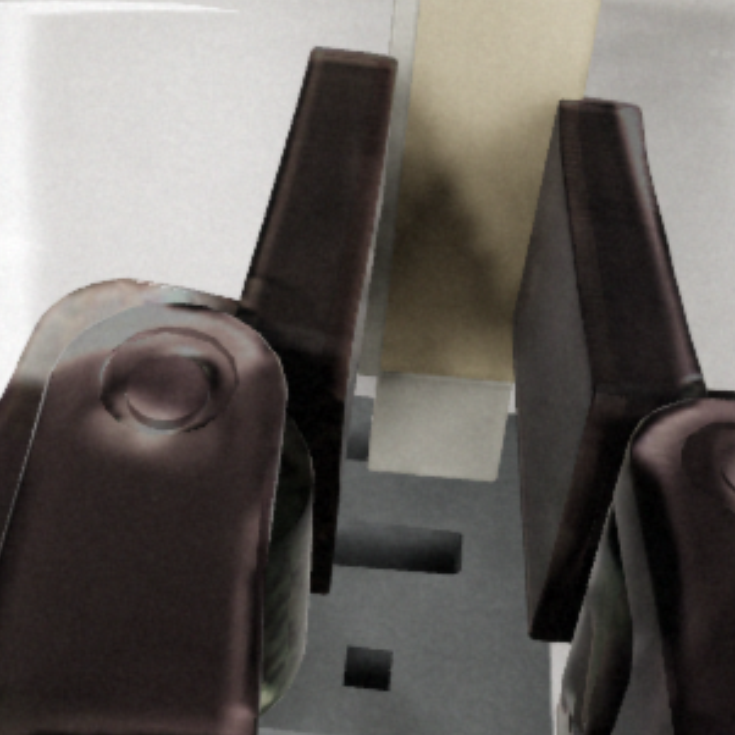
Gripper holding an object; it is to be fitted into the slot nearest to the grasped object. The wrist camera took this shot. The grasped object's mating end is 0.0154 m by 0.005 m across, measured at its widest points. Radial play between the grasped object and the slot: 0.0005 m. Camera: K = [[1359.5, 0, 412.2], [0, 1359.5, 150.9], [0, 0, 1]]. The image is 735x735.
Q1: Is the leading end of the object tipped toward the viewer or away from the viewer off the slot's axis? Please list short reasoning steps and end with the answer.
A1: If it were straight, the object would be seen about 44° from end-on
It's seen about 47° from end-on
Its back end leans 47 - 44 = 3° away from the viewer, so its leading end points toward the viewer
=> toward

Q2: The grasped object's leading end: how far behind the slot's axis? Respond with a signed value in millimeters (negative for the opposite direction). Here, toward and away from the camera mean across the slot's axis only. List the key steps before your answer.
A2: Leading end at (432, 465), slot at (380, 546)
Gap along the axis ≈ 14.4 mm
Pushed straight in, it lands at (416, 567)
Its miss has a component of 15.6 px toward the viewer
Scale that way ≈ 7.99 px/mm
Offset = 15.6 / 7.99 = 2.0 mm
=> -2.0

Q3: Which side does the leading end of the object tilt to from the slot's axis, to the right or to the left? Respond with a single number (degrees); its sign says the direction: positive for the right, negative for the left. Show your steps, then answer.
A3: Leading end at (432, 465)
30 mm back along its center line: (468, 194)
If it were straight, that would be at (471, 205)
The difference has a component of 4.0 px to the left
At about 12.25 px/mm, that's 4.0 / 12.25 = 0.3 mm
Its back end leans asin(0.3 / 30) = 1° that way, so its leading end points to the right
=> 1

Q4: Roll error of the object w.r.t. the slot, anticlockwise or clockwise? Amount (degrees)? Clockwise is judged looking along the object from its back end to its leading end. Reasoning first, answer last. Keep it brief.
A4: Across its leading end, its midline runs from (368, 459) to (495, 471)
Matched to the slot, that would run from (368, 458) to (495, 472)
So it's rolled about 2° anticlockwise
=> 2° anticlockwise
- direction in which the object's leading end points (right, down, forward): [-0.09, 0.86, 0.50]
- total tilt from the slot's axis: 3°
